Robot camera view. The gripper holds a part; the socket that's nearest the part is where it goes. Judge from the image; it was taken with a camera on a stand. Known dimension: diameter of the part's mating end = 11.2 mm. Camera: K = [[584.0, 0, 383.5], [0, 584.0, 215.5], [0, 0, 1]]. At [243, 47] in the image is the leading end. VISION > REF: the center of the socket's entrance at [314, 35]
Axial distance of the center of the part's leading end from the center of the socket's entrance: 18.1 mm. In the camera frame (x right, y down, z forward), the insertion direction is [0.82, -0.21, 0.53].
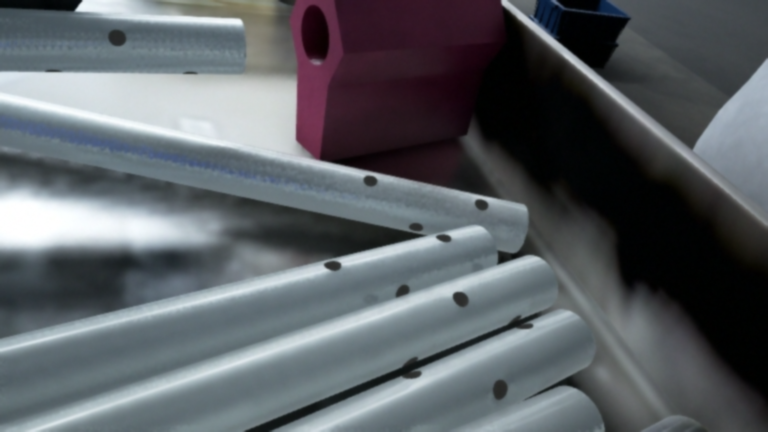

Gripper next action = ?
Tilt the part's tail end 5° toward the bottom of the picture and 15° to the near side, pivoting on its leading end. Move the part 0.0015 m toward the top of the picture and 0.0020 m to the far side. Then push it straight in.
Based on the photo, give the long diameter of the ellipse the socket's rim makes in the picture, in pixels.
60
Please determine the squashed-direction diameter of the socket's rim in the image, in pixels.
27
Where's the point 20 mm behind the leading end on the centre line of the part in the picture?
[139, 44]
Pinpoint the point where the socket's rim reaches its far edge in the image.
[301, 36]
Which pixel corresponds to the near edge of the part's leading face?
[246, 46]
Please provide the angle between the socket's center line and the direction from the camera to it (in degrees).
62
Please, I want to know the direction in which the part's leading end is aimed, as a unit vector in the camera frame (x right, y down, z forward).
[0.94, -0.07, 0.34]
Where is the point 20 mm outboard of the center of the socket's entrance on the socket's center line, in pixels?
[229, 40]
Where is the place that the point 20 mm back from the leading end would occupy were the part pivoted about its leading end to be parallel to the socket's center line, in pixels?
[143, 53]
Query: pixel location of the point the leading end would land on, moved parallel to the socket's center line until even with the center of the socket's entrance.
[319, 42]
